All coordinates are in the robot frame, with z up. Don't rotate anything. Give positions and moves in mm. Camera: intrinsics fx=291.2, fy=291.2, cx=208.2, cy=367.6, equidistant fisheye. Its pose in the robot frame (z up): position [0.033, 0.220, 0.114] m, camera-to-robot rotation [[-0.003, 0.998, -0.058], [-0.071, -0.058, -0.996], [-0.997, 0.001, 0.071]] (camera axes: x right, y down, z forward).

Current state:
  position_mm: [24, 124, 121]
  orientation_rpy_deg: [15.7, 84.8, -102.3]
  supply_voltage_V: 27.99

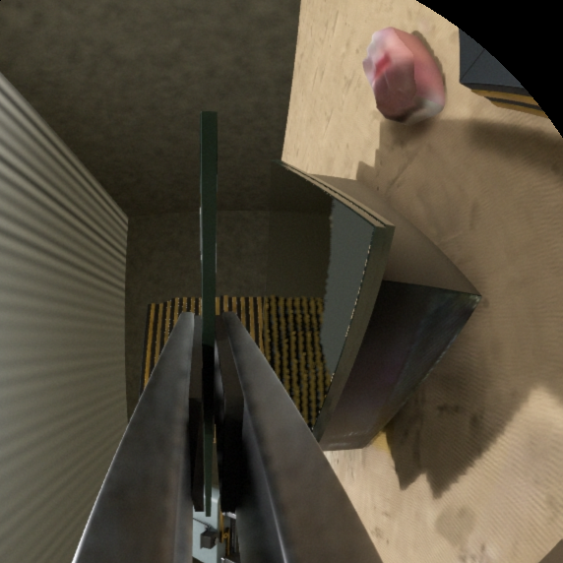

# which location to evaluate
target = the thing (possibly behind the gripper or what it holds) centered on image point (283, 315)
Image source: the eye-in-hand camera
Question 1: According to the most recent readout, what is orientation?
[15.7, 84.8, -102.3]
